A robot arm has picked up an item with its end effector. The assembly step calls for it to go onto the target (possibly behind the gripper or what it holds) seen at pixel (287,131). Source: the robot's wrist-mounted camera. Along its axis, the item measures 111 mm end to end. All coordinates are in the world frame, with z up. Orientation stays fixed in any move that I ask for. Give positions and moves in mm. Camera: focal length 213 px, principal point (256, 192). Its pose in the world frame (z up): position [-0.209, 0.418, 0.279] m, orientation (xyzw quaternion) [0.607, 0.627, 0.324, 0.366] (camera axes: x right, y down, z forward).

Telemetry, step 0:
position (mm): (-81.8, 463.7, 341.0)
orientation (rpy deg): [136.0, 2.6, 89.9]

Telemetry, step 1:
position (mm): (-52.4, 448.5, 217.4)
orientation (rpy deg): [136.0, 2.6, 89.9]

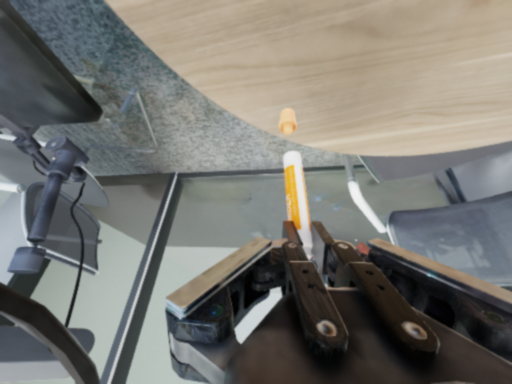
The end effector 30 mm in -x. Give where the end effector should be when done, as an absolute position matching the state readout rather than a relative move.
(-82.4, 448.5, 217.4)

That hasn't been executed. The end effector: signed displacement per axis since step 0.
(29.4, -15.2, -123.6)
